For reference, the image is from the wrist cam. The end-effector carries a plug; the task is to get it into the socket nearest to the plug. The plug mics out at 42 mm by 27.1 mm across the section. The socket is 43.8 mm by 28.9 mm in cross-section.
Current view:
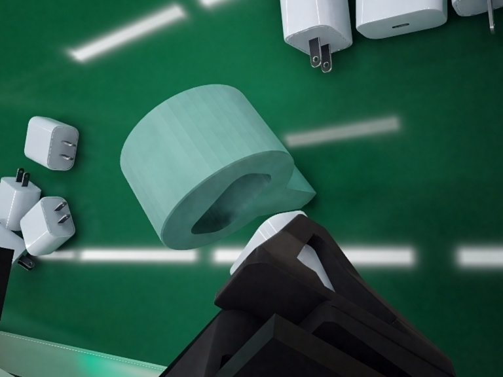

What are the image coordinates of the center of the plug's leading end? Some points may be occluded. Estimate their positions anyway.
(265, 242)
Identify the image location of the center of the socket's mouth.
(231, 204)
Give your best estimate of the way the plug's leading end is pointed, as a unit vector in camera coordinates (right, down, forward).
[-0.52, -0.70, 0.48]
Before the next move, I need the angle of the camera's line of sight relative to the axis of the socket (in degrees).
68°
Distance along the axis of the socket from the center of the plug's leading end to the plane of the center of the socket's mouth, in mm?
25 mm
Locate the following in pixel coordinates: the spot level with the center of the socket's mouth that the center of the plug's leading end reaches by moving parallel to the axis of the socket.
(237, 200)
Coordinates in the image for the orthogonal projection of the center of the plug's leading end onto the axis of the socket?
(259, 247)
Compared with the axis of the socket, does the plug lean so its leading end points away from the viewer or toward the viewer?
away
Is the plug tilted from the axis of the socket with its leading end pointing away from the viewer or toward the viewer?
away
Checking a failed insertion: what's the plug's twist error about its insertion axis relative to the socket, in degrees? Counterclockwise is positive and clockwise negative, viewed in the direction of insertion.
11°
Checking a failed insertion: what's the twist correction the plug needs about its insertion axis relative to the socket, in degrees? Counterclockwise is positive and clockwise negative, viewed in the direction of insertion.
-11°
